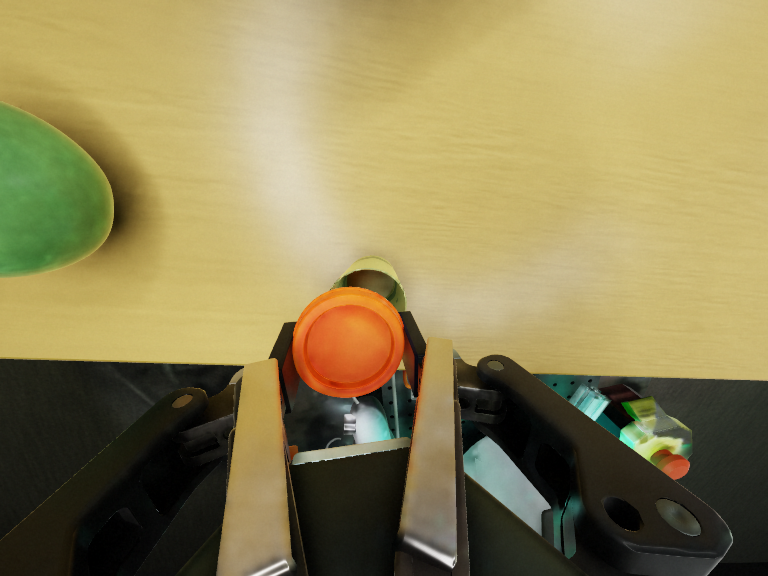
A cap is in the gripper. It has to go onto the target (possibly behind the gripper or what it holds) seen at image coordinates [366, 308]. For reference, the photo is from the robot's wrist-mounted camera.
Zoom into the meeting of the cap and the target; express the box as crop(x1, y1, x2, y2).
crop(230, 190, 460, 420)
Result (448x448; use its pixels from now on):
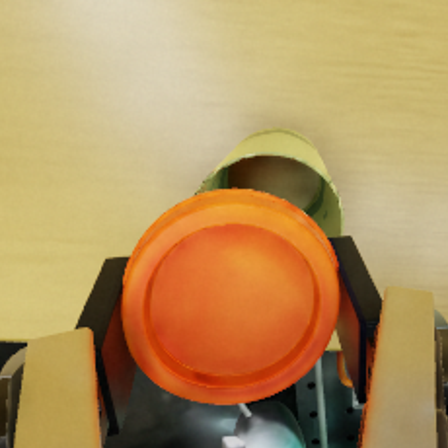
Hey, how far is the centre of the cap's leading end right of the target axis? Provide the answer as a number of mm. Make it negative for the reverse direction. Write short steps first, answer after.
Leading end at [232, 294], target at [266, 230]
Gap along the axis ≈ 23.9 mm
Pushed straight on, it lands at [236, 247]
Its miss has a component of 29.0 px left
Scale that way ≈ 3.57 px/mm
Offset = 29.0 / 3.57 = 8.1 mm
Answer: -8.1
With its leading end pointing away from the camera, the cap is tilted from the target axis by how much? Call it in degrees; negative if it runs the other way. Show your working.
Leading end at [232, 294]
10 mm back along its center line: [231, 315]
If it were straight, that would be at [230, 319]
The difference has a component of 4.1 px toward the camera
At about 3.81 px/mm, that's 4.1 / 3.81 = 1.1 mm
Its tail end leans asin(1.1 / 10) = 6° that way, so its leading end points away from the camera
Answer: +6
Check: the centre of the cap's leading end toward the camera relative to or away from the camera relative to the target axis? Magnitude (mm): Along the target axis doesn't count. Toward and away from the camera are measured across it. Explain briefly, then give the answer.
Leading end at [232, 294], target at [266, 230]
Gap along the axis ≈ 23.9 mm
Pushed straight on, it lands at [236, 247]
Its miss has a component of 18.1 px away from the camera
Scale that way ≈ 3.18 px/mm
Offset = 18.1 / 3.18 = 5.7 mm
Answer: away, 5.7 mm
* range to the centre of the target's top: 14.4 cm
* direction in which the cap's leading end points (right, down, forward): [-0.10, -0.26, 0.96]
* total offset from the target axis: 9.9 mm
